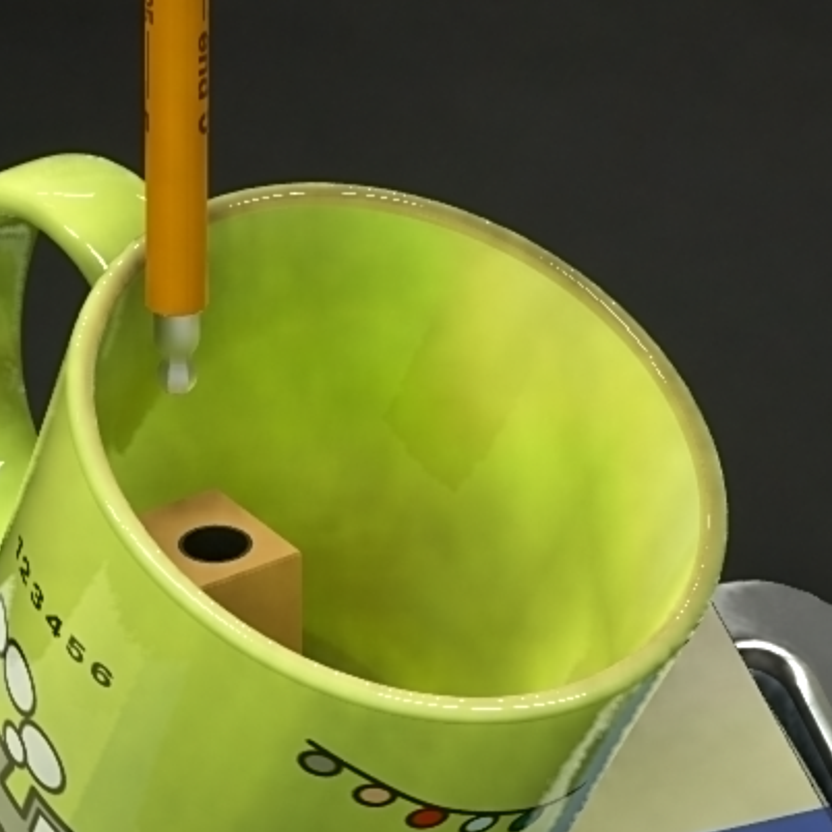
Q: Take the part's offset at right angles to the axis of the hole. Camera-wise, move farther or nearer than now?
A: Nearer
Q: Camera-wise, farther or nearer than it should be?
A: Farther
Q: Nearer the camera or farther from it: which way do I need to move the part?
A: Nearer the camera.
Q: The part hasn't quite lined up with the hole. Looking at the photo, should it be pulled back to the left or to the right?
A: It should be pulled back to the right.
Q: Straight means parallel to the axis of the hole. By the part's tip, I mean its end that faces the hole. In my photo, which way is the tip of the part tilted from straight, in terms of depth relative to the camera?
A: Toward the camera
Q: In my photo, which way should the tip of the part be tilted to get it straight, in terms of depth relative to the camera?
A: Away from the camera
